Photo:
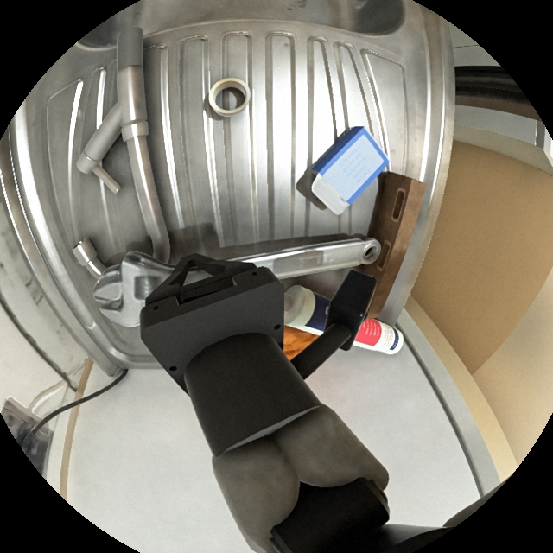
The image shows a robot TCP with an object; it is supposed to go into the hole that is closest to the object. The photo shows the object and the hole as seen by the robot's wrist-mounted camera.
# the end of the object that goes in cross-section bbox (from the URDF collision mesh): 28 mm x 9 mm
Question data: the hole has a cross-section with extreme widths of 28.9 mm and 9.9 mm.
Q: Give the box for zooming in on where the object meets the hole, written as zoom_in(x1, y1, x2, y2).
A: zoom_in(290, 200, 420, 330)
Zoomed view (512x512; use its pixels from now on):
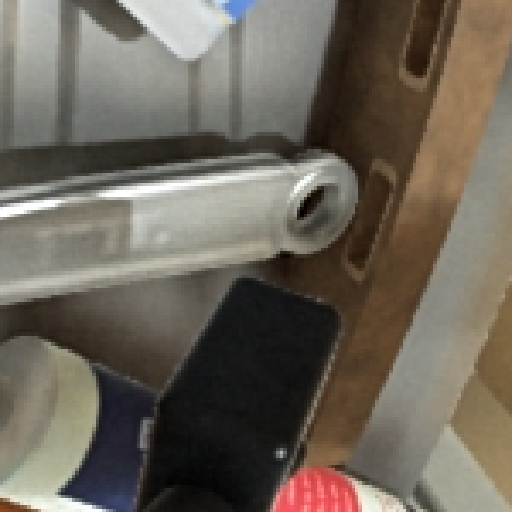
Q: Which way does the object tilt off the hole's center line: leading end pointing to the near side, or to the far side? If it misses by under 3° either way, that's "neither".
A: neither
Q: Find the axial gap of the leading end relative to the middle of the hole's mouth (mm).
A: 1.9
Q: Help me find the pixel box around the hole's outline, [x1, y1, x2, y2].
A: [346, 171, 391, 270]
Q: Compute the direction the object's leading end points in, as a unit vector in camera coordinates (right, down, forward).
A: [0.97, -0.17, 0.19]
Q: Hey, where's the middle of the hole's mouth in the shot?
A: (368, 221)
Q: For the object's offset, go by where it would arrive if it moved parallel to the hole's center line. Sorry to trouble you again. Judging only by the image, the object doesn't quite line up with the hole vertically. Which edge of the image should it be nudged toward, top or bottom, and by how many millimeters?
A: Bottom, 6.8 mm
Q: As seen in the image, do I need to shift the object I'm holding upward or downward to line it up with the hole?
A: downward
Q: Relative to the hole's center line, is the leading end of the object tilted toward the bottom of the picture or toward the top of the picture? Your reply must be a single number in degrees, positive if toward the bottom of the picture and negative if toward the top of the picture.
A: -7
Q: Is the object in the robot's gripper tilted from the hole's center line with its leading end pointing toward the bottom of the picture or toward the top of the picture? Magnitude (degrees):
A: 7° up
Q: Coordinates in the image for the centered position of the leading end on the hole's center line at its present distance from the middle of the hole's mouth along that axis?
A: (363, 221)
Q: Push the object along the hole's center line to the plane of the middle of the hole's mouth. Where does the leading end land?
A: (355, 196)
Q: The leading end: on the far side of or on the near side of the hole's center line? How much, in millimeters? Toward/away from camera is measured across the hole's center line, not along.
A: 5.7 mm to the far side
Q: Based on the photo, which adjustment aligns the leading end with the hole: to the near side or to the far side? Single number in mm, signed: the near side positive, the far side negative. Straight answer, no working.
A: 5.7
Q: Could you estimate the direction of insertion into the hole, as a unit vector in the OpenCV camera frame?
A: [0.98, -0.06, 0.18]
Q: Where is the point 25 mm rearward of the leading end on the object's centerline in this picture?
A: (279, 207)
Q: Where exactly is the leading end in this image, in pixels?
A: (350, 196)
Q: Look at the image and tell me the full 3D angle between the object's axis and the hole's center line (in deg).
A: 7
